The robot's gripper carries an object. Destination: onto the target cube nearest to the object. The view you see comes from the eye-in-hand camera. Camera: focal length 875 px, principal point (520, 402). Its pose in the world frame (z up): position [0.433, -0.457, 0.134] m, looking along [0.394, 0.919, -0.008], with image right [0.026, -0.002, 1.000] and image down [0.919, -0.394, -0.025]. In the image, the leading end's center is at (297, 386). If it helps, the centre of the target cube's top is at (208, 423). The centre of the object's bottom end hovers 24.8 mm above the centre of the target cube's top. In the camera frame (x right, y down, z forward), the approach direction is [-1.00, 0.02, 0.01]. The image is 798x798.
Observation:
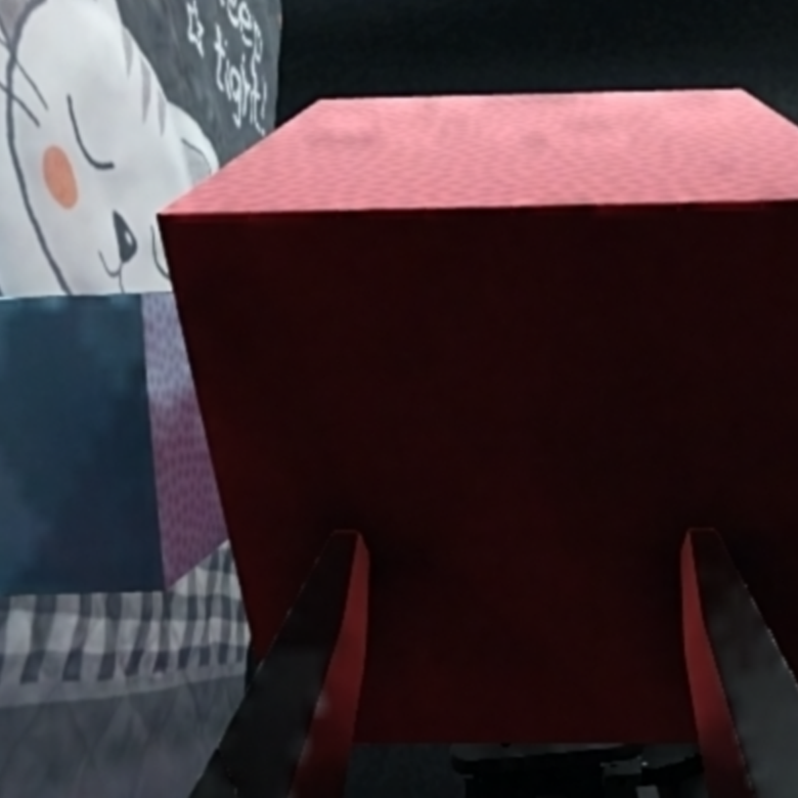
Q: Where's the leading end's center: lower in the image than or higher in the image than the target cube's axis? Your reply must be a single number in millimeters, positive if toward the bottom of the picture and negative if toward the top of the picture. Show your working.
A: Leading end at (297, 386), target cube at (208, 423)
Gap along the axis ≈ 24.8 mm
Pushed straight on, it lands at (180, 389)
Its miss has a component of 34.9 px toward the top of the picture
Scale that way ≈ 4.56 px/mm
Offset = 34.9 / 4.56 = 7.7 mm
So: -7.7

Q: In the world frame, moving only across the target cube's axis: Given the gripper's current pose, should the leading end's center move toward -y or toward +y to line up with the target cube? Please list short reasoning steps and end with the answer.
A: Move toward the bottom of the picture ≈ 7.6 mm, along [0.92, -0.39, 0.00]
Move further from the camera ≈ 15.6 mm, along [0.39, 0.92, 0.00]
y: 7.6 × -0.39 + 15.6 × 0.92 = 11.4 mm
So: +y

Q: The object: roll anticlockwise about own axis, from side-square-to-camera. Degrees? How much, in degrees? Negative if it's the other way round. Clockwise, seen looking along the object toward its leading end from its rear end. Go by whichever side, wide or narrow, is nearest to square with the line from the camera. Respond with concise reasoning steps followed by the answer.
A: Across its leading end, its midline runs from (258, 140) to (328, 577)
Square to the camera, that would run from (291, 145) to (303, 624)
So it's rolled about 26° anticlockwise
So: 26

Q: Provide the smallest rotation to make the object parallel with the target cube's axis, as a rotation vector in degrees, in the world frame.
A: [-1, 0, 0]

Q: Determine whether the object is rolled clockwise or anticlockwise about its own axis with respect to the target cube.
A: anticlockwise

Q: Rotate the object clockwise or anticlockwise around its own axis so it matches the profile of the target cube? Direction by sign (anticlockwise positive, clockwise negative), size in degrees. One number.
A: -20

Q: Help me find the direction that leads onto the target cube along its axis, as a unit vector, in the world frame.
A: [0.00, 0.00, -1.00]

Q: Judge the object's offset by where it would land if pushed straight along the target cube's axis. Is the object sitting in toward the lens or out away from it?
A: in

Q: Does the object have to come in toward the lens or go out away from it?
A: out

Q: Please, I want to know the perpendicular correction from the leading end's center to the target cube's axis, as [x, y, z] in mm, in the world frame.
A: [13.1, 11.4, 0.0]
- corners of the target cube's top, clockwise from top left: (141, 290), (241, 292), (256, 518), (165, 593)
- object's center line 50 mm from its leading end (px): (535, 382)
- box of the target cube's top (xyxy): [141, 290, 256, 593]
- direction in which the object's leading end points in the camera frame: [-1.00, 0.02, 0.02]
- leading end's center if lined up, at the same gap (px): (316, 420)
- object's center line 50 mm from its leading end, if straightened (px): (535, 380)
